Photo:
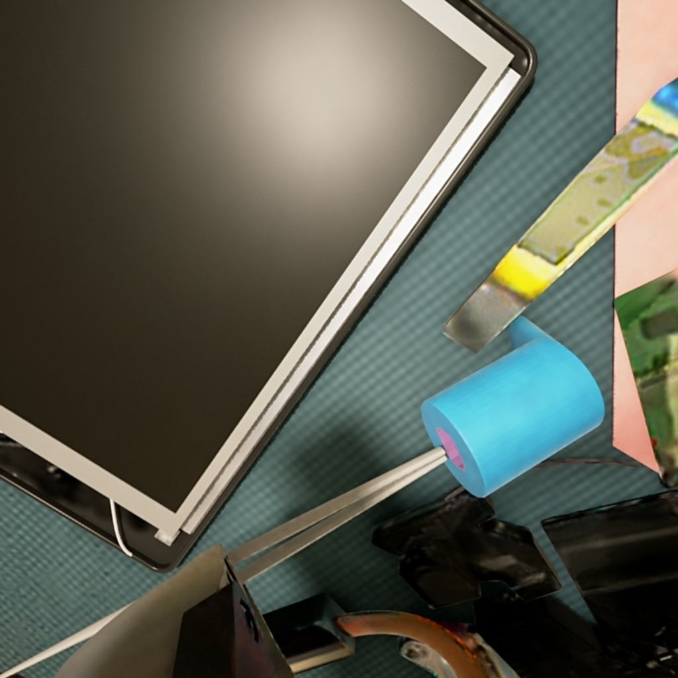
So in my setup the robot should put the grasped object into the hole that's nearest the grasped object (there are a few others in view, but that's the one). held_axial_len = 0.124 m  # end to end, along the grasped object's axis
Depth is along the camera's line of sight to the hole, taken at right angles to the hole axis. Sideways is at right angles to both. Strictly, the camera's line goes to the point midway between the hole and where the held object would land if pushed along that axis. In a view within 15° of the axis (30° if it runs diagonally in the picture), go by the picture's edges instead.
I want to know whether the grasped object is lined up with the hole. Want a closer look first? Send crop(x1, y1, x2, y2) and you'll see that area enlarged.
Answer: crop(330, 380, 490, 540)
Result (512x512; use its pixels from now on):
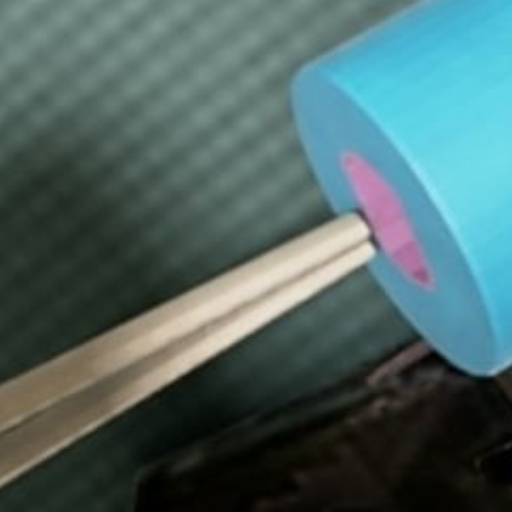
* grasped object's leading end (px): (363, 233)
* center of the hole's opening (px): (386, 220)
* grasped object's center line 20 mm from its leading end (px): (144, 355)
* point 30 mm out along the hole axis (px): (71, 406)
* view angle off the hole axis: 74°
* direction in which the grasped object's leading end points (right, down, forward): [0.89, -0.43, 0.18]
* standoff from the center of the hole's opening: 3 mm
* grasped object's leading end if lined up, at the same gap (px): (351, 241)
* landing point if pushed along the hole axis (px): (400, 211)

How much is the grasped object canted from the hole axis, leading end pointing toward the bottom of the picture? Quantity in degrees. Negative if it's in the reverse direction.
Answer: 1

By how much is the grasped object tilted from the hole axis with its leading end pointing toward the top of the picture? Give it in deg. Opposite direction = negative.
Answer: -1

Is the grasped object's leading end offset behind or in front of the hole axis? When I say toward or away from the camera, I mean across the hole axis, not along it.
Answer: in front

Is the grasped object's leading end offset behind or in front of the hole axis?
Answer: in front
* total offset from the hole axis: 5 mm
